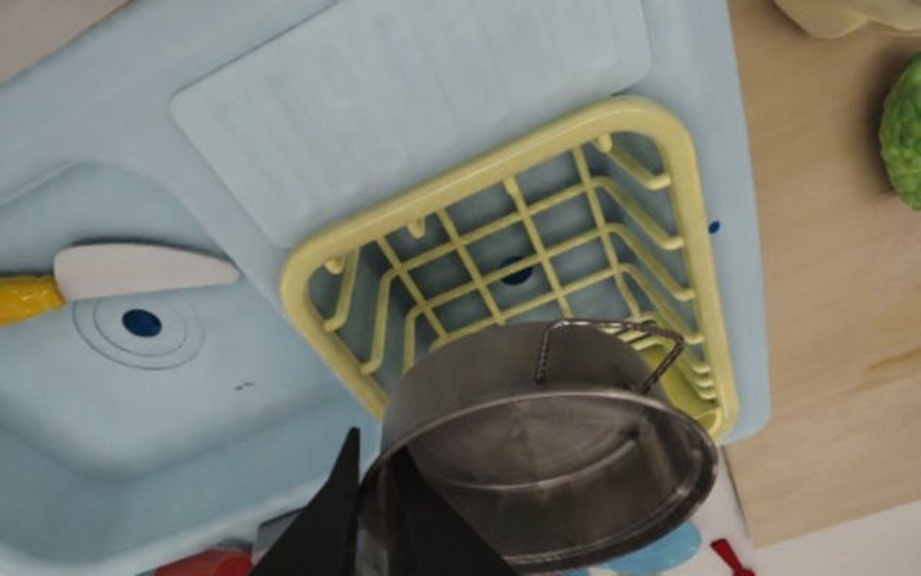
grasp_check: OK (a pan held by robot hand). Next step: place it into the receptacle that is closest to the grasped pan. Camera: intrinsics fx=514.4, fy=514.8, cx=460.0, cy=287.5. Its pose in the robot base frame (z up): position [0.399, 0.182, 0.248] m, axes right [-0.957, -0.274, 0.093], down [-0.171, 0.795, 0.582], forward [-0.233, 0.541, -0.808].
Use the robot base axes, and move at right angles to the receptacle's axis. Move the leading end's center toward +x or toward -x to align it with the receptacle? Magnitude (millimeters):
-x, 20.7 mm
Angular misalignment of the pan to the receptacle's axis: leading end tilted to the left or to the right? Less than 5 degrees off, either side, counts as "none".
none
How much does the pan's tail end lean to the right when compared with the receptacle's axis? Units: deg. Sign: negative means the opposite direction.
-3
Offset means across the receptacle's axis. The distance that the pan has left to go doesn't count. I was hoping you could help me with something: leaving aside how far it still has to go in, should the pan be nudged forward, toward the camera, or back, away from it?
back
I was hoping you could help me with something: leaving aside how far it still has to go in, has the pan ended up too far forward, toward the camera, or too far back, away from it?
forward
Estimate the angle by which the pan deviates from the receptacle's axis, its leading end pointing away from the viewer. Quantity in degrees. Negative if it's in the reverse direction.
-3
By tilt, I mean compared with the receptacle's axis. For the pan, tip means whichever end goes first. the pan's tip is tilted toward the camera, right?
yes
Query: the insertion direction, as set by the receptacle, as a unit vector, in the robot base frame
[0.00, 0.00, -1.00]
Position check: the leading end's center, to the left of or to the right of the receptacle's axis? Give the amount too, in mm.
Left, 12.5 mm
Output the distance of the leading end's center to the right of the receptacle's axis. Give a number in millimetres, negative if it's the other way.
-12.5
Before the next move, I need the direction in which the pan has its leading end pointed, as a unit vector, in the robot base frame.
[-0.01, -0.07, -1.00]
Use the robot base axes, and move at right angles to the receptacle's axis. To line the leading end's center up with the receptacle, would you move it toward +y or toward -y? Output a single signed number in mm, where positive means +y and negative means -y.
9.8
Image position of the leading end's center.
(520,415)
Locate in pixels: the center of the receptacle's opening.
(545,374)
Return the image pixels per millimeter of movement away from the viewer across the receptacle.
1.7
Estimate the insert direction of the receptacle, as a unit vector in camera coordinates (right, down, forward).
[-0.09, -0.58, 0.81]
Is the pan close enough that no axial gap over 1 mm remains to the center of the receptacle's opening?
No
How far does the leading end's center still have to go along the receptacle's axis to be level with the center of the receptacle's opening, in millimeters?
32.1 mm
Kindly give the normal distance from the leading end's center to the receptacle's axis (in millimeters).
22.9 mm
